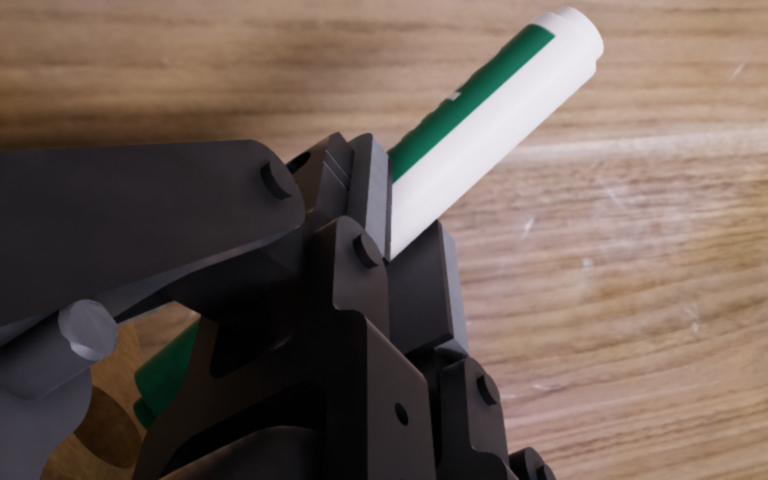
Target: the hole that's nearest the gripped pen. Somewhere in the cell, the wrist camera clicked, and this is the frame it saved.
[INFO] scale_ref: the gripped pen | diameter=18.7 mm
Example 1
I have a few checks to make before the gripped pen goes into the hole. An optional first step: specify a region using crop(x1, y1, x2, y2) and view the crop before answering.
crop(20, 240, 260, 480)
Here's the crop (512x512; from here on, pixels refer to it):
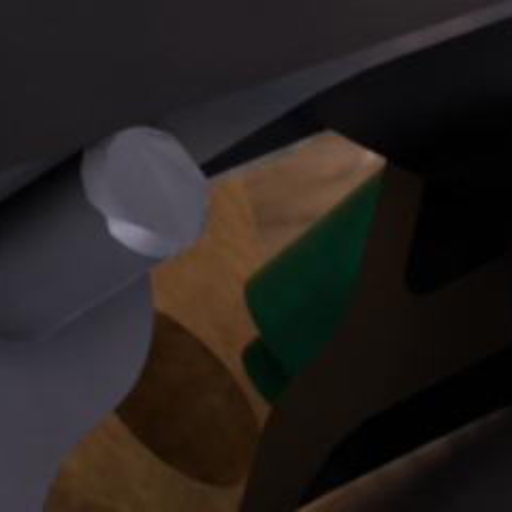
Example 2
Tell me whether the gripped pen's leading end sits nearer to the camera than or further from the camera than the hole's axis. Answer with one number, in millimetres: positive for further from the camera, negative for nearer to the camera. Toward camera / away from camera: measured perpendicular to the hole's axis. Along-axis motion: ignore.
1
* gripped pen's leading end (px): (279, 389)
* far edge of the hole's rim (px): (219, 358)
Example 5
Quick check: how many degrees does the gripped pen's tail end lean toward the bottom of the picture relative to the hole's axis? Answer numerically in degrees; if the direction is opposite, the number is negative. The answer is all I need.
-2
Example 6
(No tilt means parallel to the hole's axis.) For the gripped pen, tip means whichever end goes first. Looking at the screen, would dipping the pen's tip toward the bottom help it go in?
No
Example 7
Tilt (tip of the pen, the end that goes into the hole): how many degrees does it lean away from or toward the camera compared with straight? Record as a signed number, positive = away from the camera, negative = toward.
-6°
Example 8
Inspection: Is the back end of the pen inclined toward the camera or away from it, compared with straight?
The back end is inclined 6° away from the camera.
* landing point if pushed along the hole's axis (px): (222, 437)
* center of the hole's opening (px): (177, 391)
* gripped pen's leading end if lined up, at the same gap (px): (233, 343)
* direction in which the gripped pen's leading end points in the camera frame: [-0.74, 0.67, -0.07]
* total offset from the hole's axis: 6 mm
